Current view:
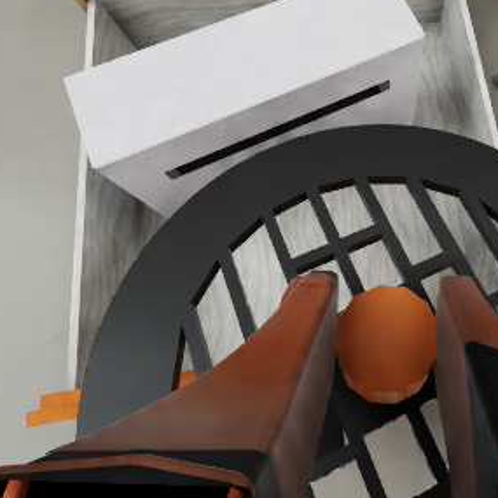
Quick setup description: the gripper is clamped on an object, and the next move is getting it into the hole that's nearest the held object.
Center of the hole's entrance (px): (284, 128)
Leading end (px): (290, 143)
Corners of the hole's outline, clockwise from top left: (174, 168), (381, 83), (381, 92), (181, 175)
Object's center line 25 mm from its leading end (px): (318, 204)
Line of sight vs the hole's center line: 63°
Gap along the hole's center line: 14 mm
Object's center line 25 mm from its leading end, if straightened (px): (321, 209)
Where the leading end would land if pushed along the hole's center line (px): (273, 108)
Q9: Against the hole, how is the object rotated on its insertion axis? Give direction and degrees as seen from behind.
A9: Clockwise 5°
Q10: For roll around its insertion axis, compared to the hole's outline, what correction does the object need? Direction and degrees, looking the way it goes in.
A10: Counterclockwise 5°
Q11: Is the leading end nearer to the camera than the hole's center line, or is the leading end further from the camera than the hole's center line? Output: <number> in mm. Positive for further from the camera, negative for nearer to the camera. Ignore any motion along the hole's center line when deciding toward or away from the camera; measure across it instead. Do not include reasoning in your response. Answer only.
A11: -16
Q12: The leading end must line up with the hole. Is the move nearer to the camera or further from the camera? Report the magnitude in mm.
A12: 16 mm further
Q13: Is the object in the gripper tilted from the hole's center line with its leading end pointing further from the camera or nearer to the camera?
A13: Further
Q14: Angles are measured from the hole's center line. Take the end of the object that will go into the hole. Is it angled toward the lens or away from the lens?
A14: Away from the lens
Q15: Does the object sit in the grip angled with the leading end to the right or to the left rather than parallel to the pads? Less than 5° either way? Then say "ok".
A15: Left
